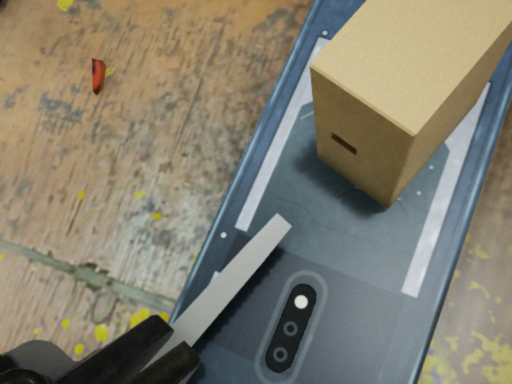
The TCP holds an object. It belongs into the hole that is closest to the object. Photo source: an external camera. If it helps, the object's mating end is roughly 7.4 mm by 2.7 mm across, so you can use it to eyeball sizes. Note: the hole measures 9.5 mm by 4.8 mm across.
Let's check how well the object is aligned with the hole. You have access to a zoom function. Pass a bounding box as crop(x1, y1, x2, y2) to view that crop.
crop(200, 110, 420, 330)
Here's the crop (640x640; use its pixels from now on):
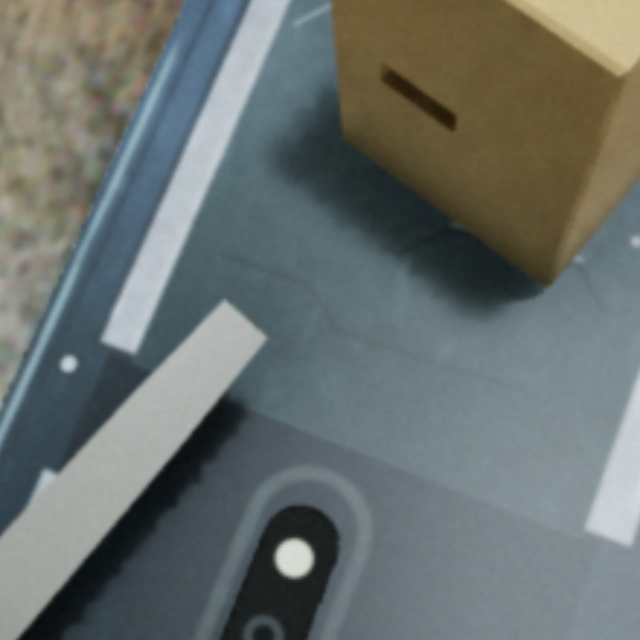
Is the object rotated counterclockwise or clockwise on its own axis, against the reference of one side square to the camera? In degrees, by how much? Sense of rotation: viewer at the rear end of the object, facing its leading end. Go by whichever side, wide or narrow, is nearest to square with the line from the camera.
2° clockwise
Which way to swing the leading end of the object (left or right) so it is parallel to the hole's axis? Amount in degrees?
1° left
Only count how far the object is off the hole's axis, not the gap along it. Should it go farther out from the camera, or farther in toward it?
Farther in toward the camera, 1.9 mm.
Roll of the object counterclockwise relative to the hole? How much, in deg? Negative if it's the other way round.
-15
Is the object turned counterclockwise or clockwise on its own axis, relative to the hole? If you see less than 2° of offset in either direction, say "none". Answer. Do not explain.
Clockwise
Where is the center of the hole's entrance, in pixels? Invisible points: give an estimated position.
[417, 97]
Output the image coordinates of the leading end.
[245, 319]
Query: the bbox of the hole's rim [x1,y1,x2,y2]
[380, 60, 456, 133]
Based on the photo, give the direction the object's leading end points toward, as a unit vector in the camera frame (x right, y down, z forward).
[0.66, -0.74, 0.09]
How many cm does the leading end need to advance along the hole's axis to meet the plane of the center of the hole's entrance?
2.80 cm
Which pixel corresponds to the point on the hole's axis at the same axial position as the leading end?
[236, 307]
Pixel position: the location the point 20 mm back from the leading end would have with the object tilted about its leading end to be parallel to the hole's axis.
[111, 474]
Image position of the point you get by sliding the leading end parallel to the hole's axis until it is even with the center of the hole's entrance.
[424, 110]
